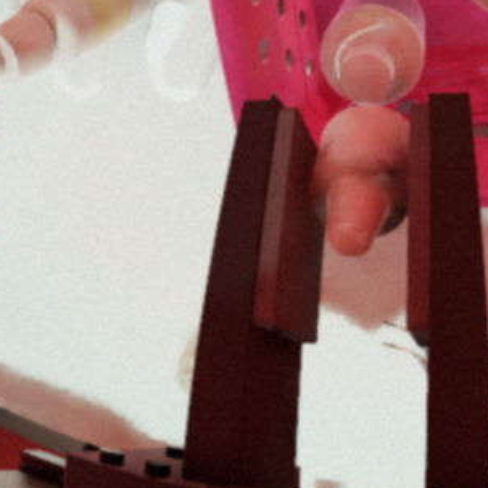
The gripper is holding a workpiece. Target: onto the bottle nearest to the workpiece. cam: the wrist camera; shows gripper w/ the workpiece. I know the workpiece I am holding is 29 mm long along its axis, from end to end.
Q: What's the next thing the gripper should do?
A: Move the workpiece 4.9 mm left. Then slide it straight on.
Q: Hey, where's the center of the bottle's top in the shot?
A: (365,79)
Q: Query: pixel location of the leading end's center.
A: (370,148)
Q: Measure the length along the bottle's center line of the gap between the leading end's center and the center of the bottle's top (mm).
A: 33.8
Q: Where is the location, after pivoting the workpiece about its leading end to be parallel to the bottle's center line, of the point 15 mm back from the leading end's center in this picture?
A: (361,190)
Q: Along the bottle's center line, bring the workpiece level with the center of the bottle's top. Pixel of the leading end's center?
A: (383,84)
